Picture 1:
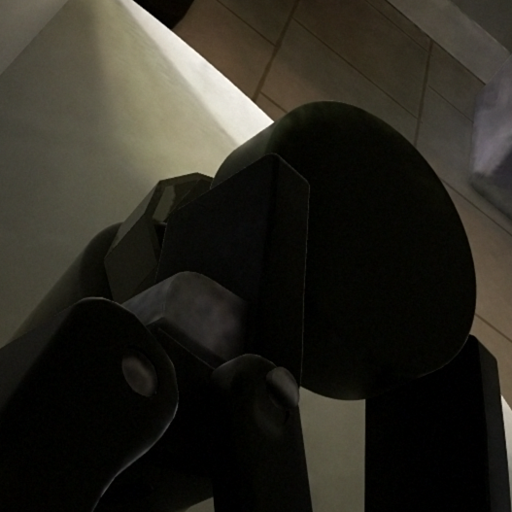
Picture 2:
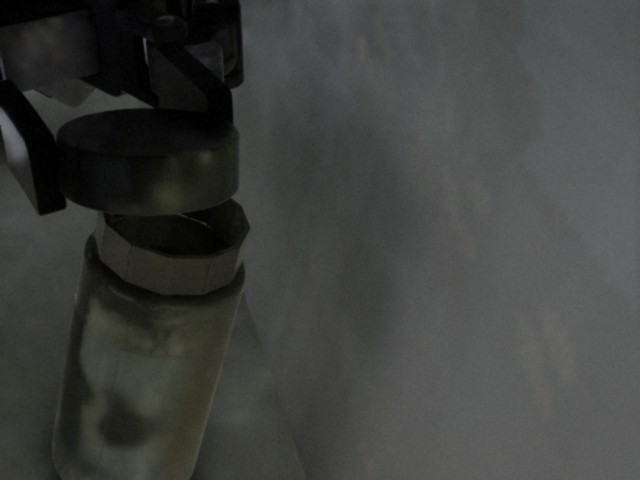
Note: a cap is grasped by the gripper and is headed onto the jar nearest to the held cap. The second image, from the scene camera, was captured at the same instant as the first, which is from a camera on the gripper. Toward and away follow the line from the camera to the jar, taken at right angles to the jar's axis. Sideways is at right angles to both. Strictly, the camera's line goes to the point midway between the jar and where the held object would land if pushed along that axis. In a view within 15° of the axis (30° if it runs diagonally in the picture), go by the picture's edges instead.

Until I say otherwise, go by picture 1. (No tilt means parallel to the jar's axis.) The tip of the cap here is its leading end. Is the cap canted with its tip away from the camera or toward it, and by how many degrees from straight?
Tip away from the camera, 12°
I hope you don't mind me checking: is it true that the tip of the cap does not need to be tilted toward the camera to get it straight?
No
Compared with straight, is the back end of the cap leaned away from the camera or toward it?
Toward the camera
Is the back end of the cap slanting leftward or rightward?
It slants rightward.
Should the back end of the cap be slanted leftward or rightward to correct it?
It should be slanted leftward.
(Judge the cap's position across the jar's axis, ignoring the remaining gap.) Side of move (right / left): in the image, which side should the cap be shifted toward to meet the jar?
Left
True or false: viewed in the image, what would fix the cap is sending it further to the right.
False
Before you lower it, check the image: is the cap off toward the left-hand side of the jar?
No
